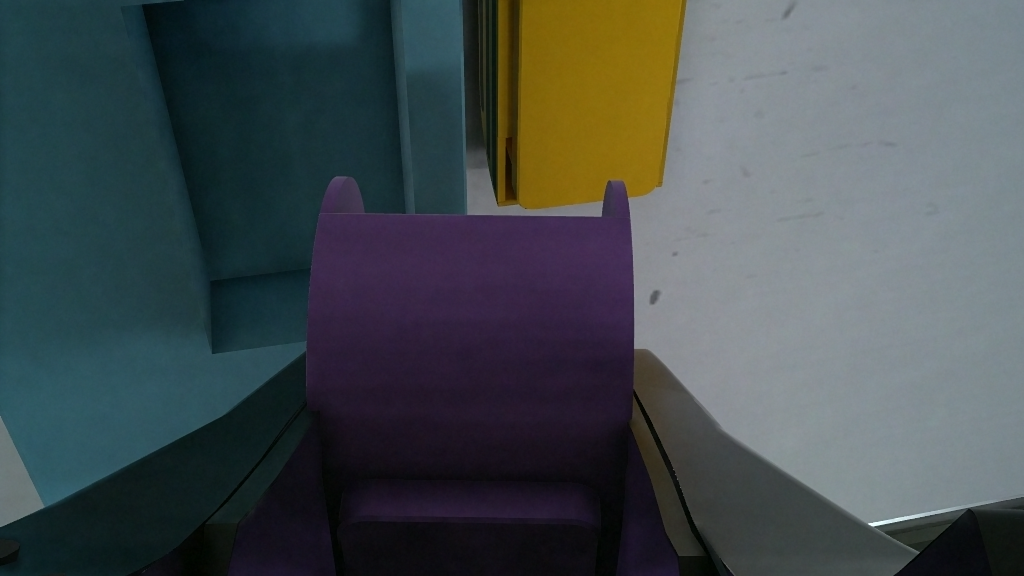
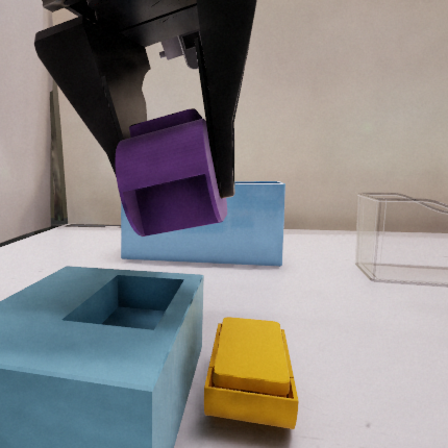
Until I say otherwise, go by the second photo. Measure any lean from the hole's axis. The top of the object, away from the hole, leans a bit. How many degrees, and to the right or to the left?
12° to the left

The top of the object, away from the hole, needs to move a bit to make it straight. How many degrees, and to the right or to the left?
12° to the right

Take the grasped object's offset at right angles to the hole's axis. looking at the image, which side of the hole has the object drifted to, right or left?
right

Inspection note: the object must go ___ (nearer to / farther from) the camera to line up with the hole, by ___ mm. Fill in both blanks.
Farther from, 2.0 mm

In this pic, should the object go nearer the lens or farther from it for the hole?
Farther

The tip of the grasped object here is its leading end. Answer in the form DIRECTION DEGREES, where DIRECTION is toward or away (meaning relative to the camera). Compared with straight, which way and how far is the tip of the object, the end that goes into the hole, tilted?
toward 4

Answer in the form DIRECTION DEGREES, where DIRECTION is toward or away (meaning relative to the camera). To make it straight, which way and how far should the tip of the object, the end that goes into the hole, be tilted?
away 4

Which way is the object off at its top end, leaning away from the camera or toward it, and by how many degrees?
Away from the camera, 4°
